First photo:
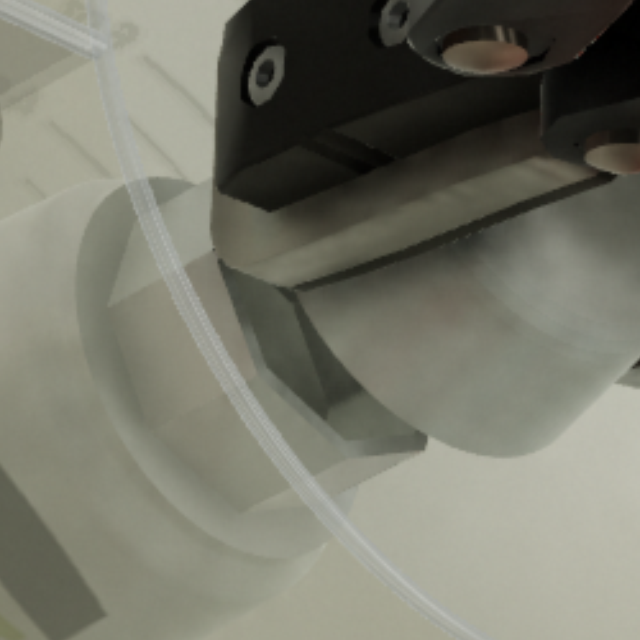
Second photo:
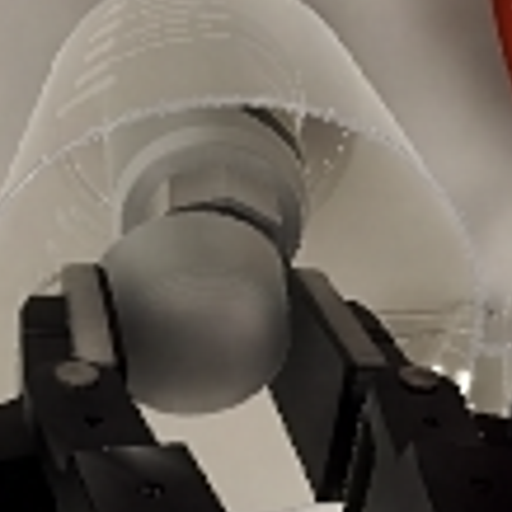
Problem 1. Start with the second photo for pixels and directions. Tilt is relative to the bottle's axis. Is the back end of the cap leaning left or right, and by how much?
Right, 6°

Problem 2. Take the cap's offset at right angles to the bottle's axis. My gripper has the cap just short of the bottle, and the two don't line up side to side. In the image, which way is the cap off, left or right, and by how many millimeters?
Left, 4.9 mm

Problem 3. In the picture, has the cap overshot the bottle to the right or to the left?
It has overshot to the left.

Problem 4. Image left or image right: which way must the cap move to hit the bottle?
Image right

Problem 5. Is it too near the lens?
No

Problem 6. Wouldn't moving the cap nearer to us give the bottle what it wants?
Yes

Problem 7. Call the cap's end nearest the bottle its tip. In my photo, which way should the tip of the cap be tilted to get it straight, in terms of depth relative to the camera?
Away from the camera

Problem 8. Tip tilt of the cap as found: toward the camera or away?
As found, the tip is tilted 6° toward the camera.
